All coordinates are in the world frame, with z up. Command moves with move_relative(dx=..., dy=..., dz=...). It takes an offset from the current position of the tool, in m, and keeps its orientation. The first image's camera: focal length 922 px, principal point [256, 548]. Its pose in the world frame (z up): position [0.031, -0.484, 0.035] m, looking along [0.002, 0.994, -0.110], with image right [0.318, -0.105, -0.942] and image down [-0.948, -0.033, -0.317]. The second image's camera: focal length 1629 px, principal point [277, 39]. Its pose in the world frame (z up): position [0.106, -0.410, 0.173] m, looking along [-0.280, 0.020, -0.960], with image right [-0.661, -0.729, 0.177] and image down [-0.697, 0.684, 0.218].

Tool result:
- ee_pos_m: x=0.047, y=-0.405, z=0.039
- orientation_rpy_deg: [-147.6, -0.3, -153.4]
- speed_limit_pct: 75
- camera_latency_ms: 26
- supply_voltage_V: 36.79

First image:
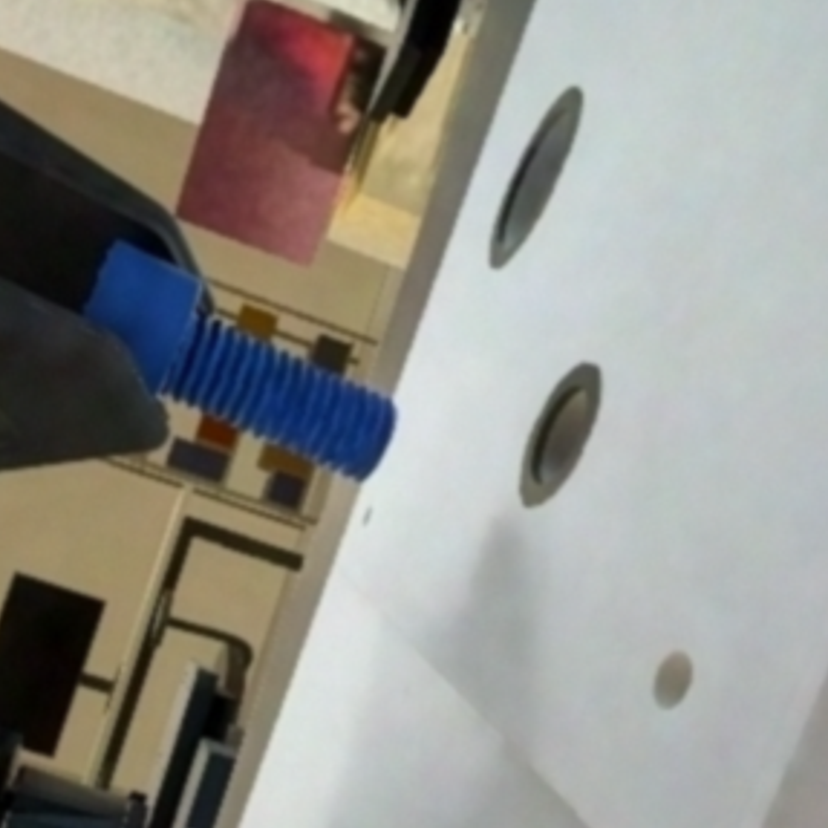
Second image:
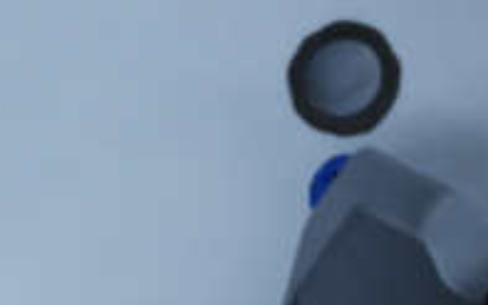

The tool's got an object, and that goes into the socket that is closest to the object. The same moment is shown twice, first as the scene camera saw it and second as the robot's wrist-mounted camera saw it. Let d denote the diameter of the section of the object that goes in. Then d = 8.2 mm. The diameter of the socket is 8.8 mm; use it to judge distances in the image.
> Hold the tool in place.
move_relative(dx=0.000, dy=0.000, dz=0.000)
